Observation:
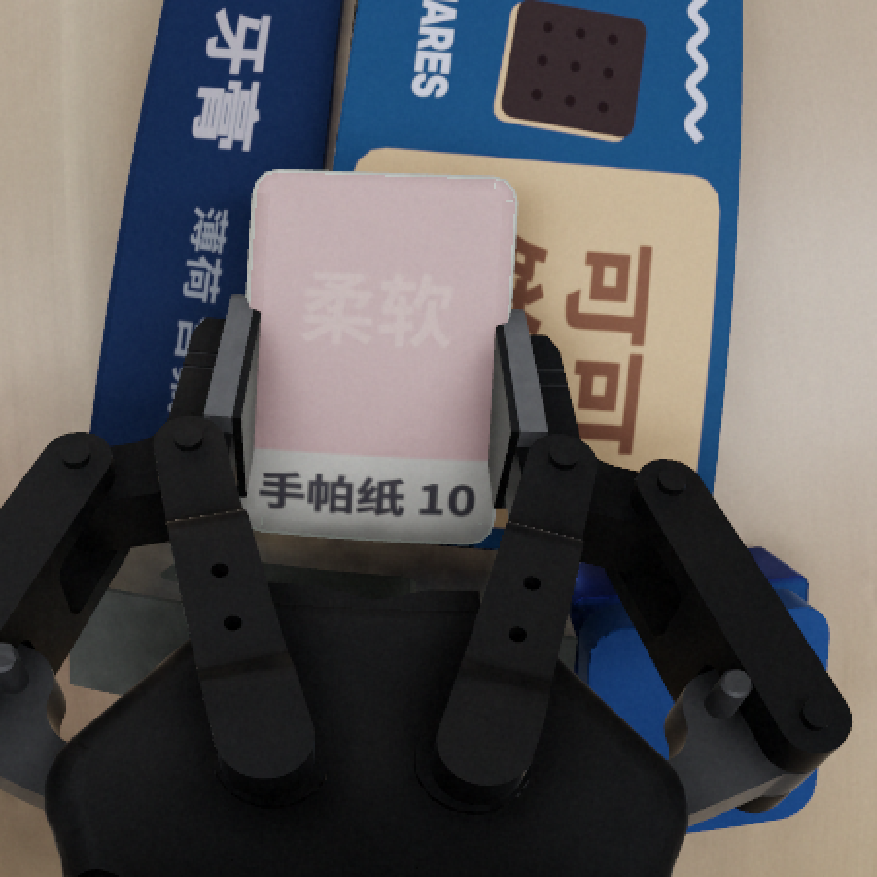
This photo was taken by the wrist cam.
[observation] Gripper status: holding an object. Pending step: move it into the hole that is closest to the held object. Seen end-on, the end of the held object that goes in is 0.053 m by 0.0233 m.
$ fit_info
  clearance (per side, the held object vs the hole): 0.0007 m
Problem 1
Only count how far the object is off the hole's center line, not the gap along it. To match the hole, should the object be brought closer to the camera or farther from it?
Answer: Farther
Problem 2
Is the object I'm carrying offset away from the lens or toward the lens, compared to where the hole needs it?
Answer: It's offset toward the lens.
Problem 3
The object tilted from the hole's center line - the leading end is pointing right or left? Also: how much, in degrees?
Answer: 0°
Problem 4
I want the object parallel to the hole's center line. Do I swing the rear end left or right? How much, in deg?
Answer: 0°
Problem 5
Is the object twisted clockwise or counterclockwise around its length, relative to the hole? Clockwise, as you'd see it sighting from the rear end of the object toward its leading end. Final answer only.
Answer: counterclockwise
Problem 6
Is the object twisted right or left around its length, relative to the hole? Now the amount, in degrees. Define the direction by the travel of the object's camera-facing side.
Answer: 7° right
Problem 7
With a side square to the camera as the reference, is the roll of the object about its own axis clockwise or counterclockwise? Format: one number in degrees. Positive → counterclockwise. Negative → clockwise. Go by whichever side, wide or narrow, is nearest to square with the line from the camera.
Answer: +1
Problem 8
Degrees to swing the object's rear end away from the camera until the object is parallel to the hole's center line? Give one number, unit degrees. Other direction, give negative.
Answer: -1
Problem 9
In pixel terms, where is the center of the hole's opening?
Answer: [290, 580]
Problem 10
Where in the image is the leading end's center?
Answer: [363, 532]
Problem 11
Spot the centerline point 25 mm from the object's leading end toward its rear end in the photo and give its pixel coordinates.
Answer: [371, 418]
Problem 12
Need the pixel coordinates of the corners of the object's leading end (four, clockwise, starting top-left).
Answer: [252, 514], [472, 528], [485, 548], [241, 533]
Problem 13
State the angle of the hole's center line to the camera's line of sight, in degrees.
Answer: 73
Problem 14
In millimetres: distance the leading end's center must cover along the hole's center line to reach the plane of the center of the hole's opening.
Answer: 13.2 mm
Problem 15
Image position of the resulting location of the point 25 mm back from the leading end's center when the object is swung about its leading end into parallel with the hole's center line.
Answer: [370, 418]
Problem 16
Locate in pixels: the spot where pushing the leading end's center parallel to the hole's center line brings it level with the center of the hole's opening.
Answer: [359, 591]
